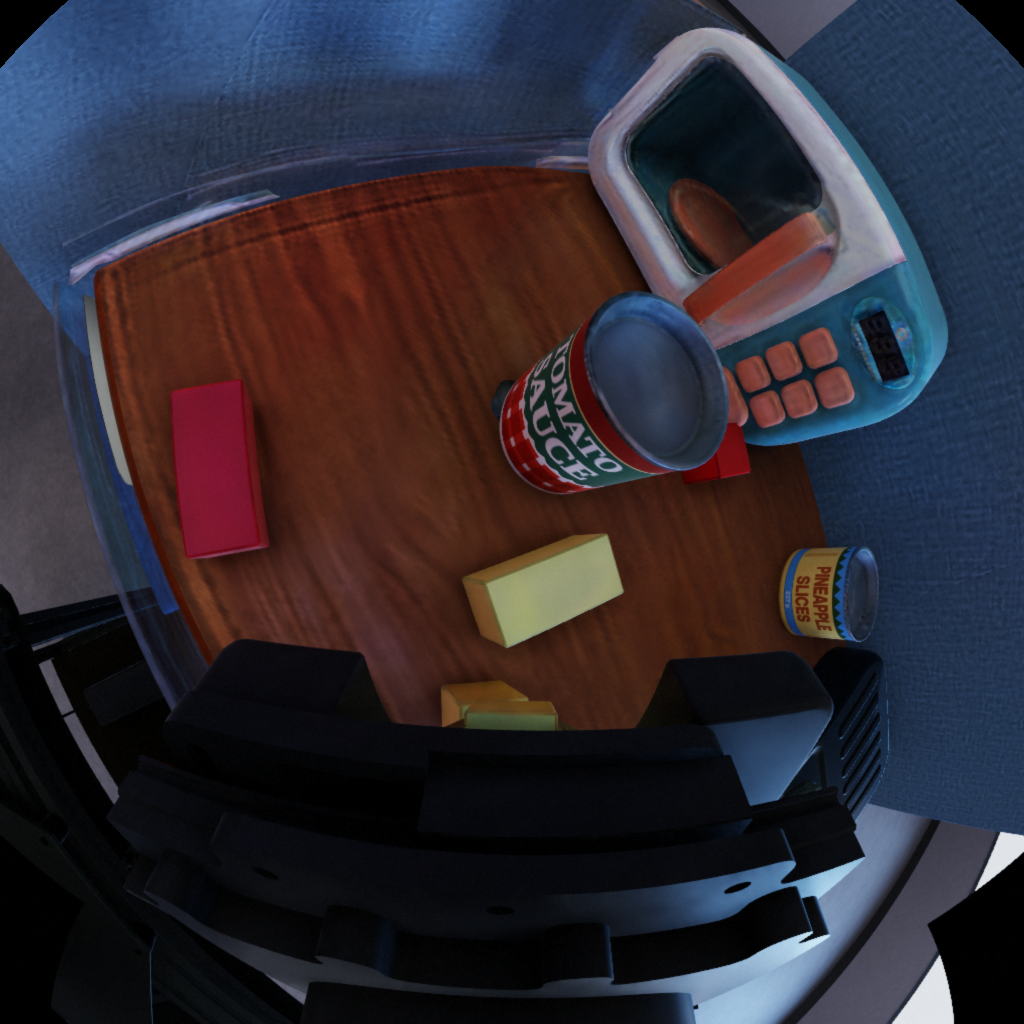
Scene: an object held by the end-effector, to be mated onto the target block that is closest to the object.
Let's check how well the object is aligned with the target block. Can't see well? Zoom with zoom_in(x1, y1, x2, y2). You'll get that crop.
zoom_in(430, 630, 620, 820)
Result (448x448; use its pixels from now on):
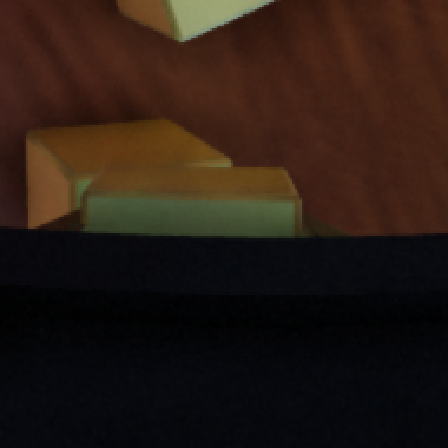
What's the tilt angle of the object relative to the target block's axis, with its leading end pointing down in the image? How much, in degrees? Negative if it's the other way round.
10
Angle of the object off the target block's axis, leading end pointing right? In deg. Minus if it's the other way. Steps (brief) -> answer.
Leading end at (193, 257)
10 mm back along its center line: (193, 271)
If it were straight, that would be at (220, 280)
The difference has a component of 24.6 px left
At about 6.3 px/mm, that's 24.6 / 6.3 = 3.9 mm
Its back end leans asin(3.9 / 10) = 23° that way, so its leading end points right
=> 23
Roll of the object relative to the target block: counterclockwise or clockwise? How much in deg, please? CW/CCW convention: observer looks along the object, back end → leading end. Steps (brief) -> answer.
Across its leading end, its midline runs from (100, 254) to (286, 257)
Matched to the target block, that would run from (100, 258) to (286, 253)
So it's rolled about 3° clockwise
=> 3° clockwise
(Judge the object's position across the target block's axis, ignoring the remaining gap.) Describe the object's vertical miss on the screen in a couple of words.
Too far up
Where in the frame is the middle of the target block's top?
(154, 245)
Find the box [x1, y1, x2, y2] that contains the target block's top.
[69, 156, 234, 333]
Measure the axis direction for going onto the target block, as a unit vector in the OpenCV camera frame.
[-0.39, 0.08, 0.92]
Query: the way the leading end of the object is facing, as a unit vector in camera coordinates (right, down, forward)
[0.00, 0.26, 0.97]
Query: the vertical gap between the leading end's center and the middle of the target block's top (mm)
16.3
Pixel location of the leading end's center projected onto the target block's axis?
(192, 280)
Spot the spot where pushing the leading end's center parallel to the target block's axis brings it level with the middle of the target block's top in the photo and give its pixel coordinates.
(155, 223)
